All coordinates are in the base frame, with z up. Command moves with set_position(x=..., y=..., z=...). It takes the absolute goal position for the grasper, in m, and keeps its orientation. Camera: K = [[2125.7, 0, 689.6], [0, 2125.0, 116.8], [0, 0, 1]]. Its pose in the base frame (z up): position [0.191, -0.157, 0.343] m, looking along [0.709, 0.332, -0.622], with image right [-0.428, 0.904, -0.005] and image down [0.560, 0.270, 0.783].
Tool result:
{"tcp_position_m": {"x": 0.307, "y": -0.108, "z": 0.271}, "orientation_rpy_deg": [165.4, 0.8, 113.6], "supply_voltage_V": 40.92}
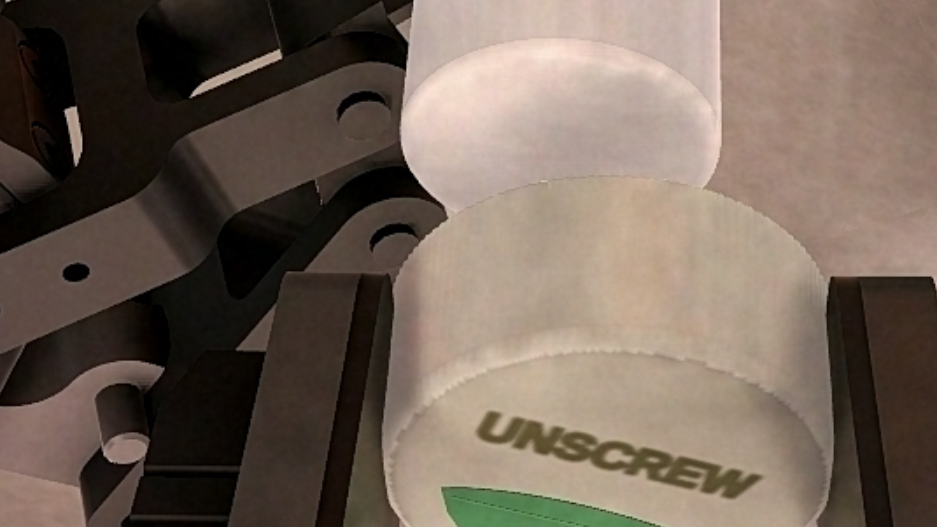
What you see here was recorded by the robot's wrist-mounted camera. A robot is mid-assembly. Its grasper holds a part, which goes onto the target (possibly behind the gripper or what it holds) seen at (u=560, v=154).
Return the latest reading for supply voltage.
40.92 V
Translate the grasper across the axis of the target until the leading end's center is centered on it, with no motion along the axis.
set_position(x=0.309, y=-0.112, z=0.271)
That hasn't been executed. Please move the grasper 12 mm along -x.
set_position(x=0.295, y=-0.108, z=0.271)
